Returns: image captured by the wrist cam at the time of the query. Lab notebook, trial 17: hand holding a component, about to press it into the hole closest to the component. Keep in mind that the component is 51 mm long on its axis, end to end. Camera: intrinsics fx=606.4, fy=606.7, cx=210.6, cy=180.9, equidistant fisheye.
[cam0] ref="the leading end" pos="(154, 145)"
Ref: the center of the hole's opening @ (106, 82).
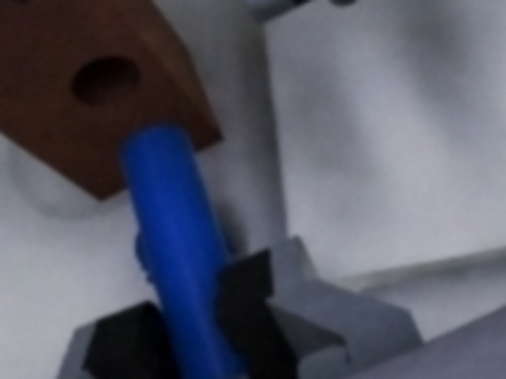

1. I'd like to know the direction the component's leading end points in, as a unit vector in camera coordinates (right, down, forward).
[-0.29, -0.84, 0.46]

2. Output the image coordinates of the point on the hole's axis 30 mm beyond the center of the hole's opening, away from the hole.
(139, 196)

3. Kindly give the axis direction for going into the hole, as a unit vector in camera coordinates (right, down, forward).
[-0.31, -0.82, 0.48]

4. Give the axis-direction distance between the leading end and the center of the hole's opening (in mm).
19.7 mm

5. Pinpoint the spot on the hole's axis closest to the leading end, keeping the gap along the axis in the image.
(127, 154)

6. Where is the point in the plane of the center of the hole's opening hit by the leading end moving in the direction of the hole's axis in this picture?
(131, 74)

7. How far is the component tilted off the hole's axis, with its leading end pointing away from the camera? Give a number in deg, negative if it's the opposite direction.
-1

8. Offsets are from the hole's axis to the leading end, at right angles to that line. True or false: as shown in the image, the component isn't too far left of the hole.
True

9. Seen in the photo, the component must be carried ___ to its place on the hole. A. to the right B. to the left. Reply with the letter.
B
